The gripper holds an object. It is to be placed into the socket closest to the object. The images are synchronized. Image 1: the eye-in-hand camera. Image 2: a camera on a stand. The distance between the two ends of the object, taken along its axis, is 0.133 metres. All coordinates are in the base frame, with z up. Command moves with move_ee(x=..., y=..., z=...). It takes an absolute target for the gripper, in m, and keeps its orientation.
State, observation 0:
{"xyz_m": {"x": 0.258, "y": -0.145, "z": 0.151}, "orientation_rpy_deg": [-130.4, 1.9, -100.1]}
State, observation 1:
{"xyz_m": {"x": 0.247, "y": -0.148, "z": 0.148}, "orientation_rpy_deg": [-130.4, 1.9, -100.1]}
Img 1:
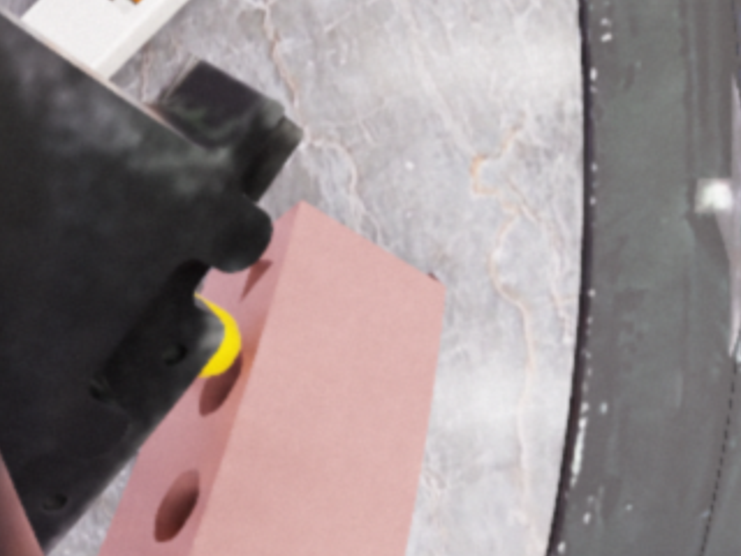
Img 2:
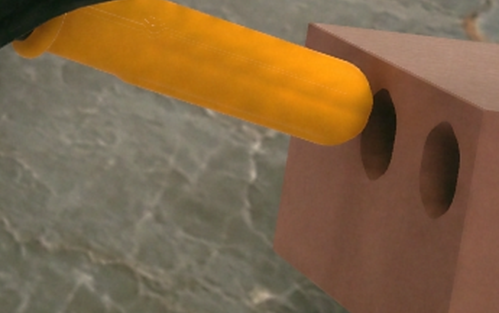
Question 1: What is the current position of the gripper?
{"x": 0.247, "y": -0.148, "z": 0.148}

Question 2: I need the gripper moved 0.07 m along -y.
move_ee(x=0.247, y=-0.218, z=0.148)

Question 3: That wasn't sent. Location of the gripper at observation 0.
{"x": 0.258, "y": -0.145, "z": 0.151}
